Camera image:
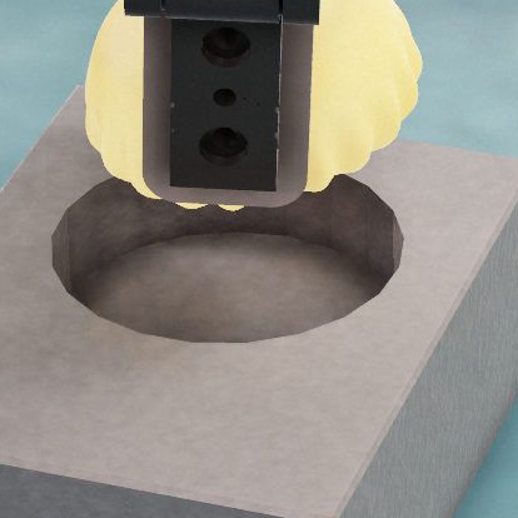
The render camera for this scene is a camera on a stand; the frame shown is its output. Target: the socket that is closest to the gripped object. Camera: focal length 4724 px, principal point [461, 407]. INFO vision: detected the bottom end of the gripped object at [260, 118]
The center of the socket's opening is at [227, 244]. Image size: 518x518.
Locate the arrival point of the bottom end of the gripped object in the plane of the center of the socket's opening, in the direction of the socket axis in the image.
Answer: [262, 213]
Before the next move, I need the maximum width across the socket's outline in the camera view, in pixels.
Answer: 353 px
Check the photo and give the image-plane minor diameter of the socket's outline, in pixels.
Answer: 191 px
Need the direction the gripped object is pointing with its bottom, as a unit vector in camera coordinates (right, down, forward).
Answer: [0.17, 0.76, 0.62]
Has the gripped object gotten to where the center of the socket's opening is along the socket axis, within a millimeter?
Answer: No
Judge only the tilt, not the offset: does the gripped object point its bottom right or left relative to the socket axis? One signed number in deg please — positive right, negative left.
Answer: 10
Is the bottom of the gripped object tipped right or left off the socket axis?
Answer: Right
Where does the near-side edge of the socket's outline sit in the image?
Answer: [229, 343]
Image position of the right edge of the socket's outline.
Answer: [404, 239]
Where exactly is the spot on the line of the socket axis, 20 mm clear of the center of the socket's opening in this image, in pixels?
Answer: [223, 121]
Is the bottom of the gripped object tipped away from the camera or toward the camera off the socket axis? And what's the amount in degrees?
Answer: Away, 4°
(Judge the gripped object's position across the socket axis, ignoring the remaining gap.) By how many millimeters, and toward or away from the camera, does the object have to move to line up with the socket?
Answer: 7.8 mm toward the camera.
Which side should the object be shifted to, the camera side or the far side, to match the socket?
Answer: The camera side, 7.8 mm.
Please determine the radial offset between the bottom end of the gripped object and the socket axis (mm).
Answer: 9.3 mm
